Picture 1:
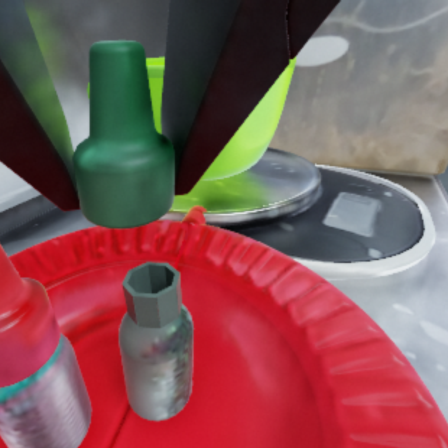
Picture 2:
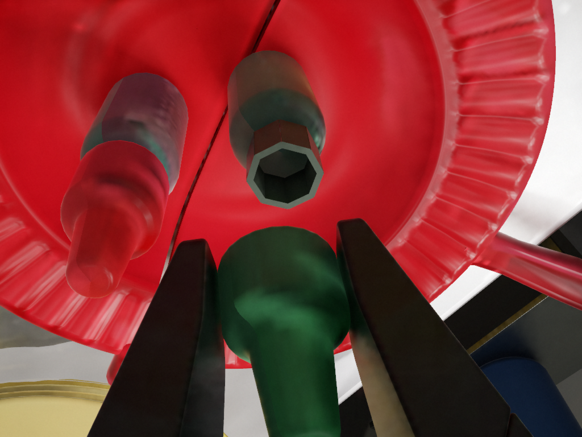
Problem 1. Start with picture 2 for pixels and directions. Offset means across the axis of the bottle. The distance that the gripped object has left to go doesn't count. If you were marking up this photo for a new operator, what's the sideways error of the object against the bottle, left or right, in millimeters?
Left, 3 mm

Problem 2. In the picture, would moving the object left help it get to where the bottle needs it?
No

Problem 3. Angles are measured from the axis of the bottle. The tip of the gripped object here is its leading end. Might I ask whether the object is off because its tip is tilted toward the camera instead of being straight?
Yes

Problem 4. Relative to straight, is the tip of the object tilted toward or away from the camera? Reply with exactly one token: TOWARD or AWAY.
TOWARD

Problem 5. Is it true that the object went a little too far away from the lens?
Yes

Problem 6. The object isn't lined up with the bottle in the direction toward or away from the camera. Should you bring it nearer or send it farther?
Nearer
